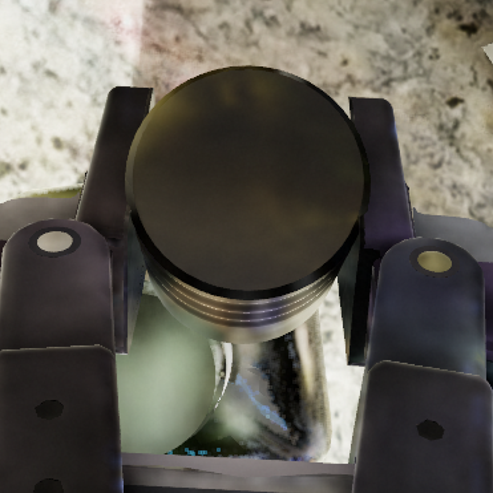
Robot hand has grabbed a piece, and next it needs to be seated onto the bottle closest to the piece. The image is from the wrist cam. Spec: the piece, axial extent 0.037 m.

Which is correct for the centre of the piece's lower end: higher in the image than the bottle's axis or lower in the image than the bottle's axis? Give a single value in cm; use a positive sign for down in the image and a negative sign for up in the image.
-2.14
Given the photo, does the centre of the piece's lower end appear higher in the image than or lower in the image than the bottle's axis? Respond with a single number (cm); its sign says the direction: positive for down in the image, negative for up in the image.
-2.14
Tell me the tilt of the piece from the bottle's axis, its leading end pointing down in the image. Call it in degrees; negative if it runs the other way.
15.4
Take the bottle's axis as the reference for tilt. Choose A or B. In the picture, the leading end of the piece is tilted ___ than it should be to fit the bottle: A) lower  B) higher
A
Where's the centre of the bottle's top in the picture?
(132, 376)
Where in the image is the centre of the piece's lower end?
(242, 247)
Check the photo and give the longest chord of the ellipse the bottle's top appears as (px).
169 px
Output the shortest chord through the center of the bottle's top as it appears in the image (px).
165 px
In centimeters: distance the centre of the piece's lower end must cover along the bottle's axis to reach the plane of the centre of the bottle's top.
Hard to tell when looking along the axis: roughly 0.00 to 1.90 cm. A side view would settle it.
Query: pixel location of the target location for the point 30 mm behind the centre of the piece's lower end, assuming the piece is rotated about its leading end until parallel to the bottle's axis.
(240, 254)
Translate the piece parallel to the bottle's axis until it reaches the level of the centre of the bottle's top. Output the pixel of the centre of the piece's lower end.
(242, 245)
